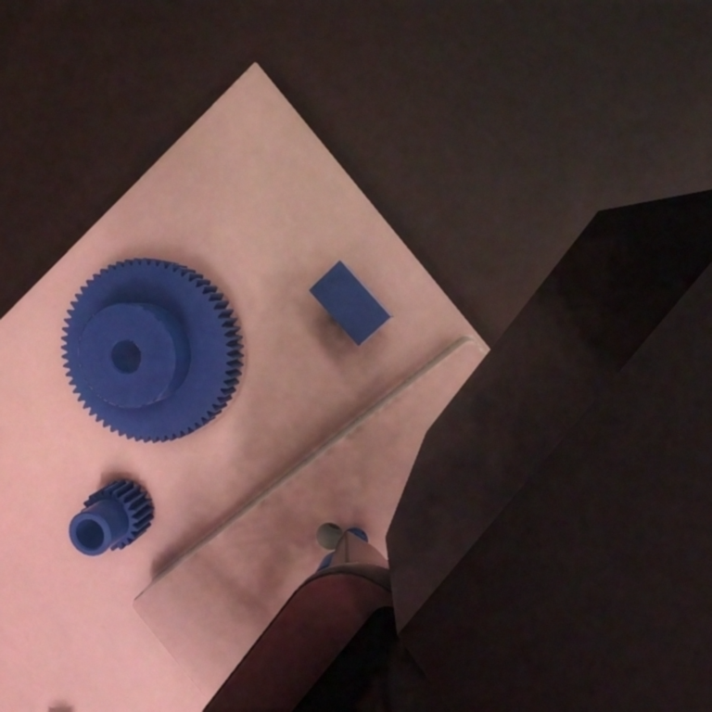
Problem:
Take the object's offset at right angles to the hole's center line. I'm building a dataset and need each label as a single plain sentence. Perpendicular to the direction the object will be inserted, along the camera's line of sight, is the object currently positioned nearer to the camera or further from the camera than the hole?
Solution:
It is positioned nearer to the camera.
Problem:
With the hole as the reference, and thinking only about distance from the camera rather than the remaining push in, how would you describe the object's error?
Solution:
Closer to the camera than the target
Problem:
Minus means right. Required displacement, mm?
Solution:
8.0 mm
